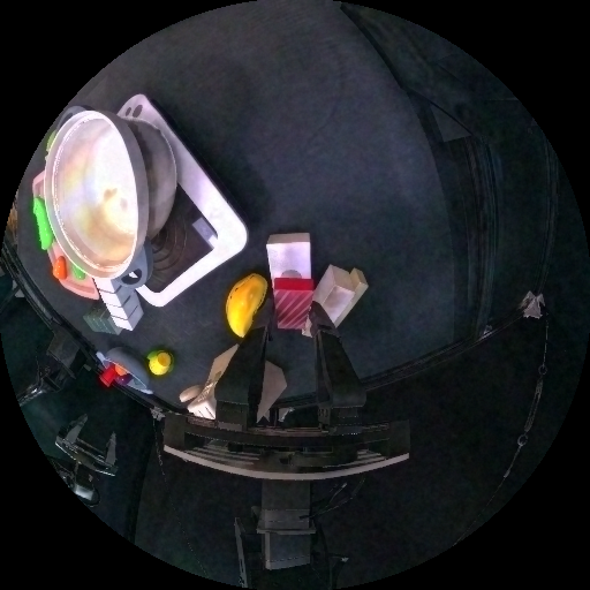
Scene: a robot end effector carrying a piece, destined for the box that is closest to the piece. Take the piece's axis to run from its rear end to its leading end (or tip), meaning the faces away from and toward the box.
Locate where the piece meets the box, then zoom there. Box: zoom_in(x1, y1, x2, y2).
zoom_in(230, 230, 360, 360)
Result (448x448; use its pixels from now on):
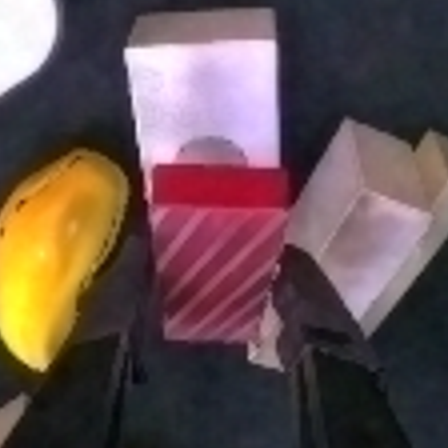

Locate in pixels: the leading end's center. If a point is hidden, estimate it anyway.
(215, 252)

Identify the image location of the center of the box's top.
(211, 169)

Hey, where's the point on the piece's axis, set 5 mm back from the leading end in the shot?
(214, 272)

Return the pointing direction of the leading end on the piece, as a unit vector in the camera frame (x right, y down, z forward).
[0.02, -0.89, 0.46]

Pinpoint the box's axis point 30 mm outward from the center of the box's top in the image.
(205, 246)

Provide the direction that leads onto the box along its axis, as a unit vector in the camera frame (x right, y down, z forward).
[0.03, -0.63, 0.78]

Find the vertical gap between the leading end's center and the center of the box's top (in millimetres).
28.9 mm

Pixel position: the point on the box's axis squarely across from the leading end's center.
(205, 242)

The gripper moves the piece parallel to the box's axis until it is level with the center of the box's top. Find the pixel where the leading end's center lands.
(219, 178)

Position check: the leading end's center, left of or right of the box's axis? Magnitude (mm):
right, 2.3 mm

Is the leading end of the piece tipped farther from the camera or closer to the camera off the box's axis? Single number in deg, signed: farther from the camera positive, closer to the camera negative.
-24

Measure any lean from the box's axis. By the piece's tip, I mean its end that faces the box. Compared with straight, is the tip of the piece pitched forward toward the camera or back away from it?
The tip is pitched forward toward the camera.

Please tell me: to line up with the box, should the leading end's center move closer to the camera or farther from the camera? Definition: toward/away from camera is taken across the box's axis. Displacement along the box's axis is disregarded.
closer

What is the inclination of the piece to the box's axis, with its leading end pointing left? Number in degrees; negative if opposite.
2
